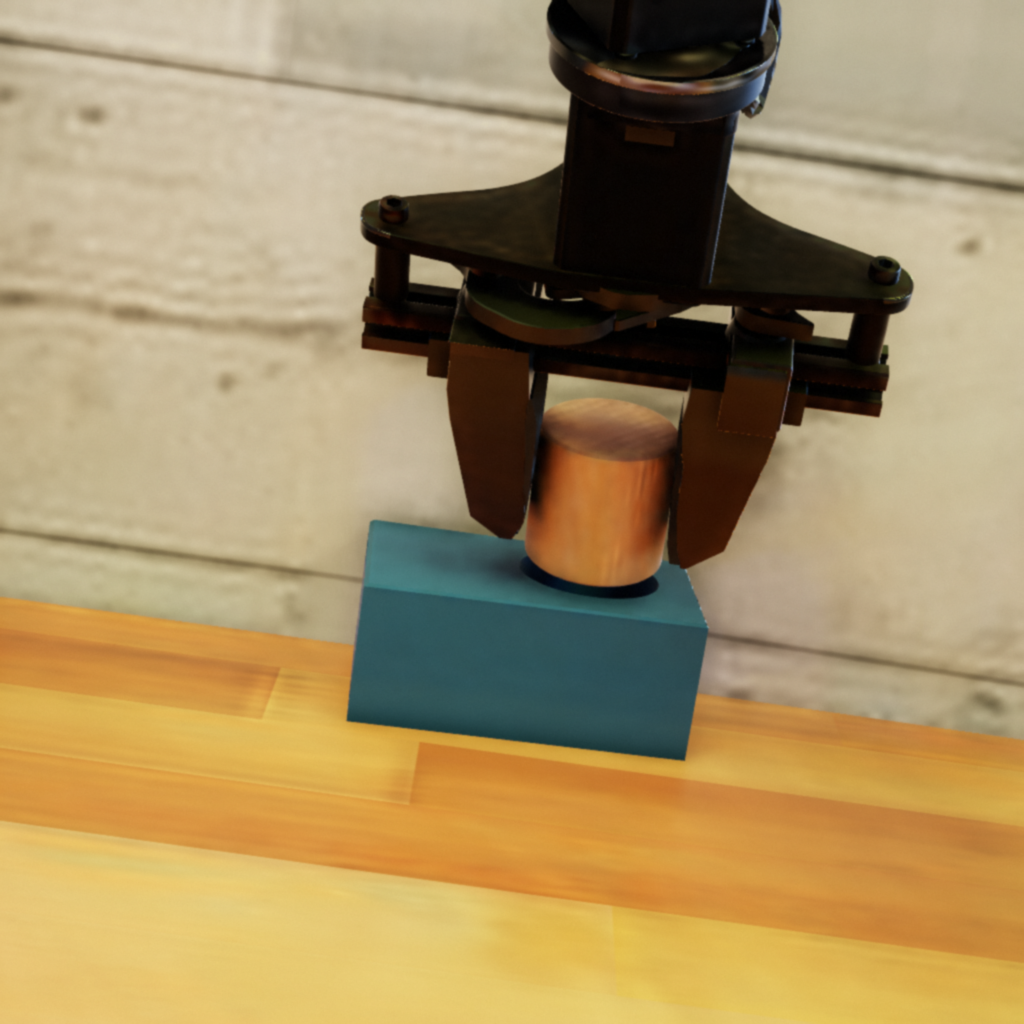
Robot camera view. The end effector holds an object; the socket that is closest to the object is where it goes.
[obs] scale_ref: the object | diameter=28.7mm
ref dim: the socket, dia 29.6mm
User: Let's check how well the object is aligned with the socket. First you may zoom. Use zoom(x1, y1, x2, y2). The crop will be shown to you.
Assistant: zoom(380, 350, 690, 660)
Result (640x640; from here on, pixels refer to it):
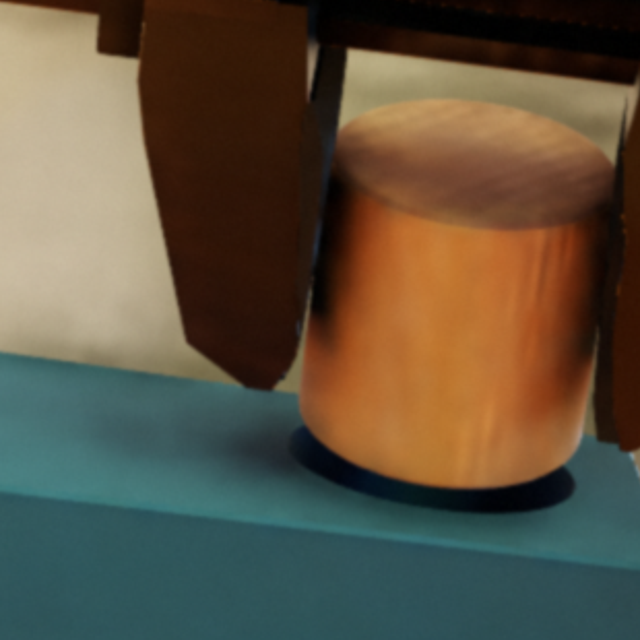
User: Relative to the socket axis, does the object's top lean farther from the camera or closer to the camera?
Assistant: Closer
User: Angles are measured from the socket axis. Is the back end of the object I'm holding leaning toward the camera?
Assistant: Yes.
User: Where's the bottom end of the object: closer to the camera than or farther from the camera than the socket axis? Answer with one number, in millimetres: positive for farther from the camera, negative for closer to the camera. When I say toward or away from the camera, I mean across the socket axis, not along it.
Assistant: -2.9
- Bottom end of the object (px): x=439, y=419
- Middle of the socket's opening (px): x=431, y=463
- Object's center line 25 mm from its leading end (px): x=469, y=197
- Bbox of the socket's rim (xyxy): [287, 415, 574, 513]
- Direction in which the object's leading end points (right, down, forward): [-0.10, 0.88, 0.47]
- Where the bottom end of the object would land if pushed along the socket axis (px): x=431, y=471
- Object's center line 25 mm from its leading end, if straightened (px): x=477, y=181
